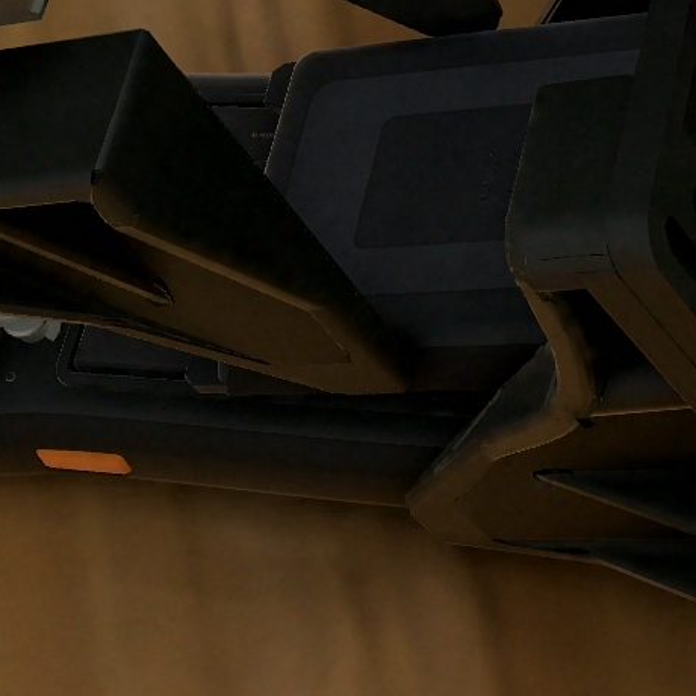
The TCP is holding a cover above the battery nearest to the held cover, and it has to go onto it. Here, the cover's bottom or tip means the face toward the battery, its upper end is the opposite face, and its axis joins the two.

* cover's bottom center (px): (514, 208)
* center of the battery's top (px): (332, 236)
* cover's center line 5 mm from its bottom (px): (501, 188)
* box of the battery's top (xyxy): [67, 96, 602, 399]
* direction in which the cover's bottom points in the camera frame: [0.44, 0.52, 0.73]
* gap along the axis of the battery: 10.3 mm
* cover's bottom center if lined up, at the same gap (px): (315, 198)
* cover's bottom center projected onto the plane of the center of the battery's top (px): (527, 248)
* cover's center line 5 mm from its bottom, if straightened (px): (507, 188)

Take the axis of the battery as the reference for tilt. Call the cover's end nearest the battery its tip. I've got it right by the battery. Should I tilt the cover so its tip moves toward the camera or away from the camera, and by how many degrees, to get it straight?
Tip away from the camera, 5°

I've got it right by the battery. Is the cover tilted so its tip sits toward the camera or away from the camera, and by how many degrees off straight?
Tip toward the camera, 5°

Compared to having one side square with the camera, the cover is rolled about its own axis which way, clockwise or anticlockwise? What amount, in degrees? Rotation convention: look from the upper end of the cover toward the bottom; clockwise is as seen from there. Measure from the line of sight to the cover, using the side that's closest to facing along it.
clockwise, 34 degrees

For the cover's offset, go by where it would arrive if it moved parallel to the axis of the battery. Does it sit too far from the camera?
No.

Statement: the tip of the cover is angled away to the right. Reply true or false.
true

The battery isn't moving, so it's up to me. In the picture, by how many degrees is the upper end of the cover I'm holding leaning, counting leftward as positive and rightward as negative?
8°

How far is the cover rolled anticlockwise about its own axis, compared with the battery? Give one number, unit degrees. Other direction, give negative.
1
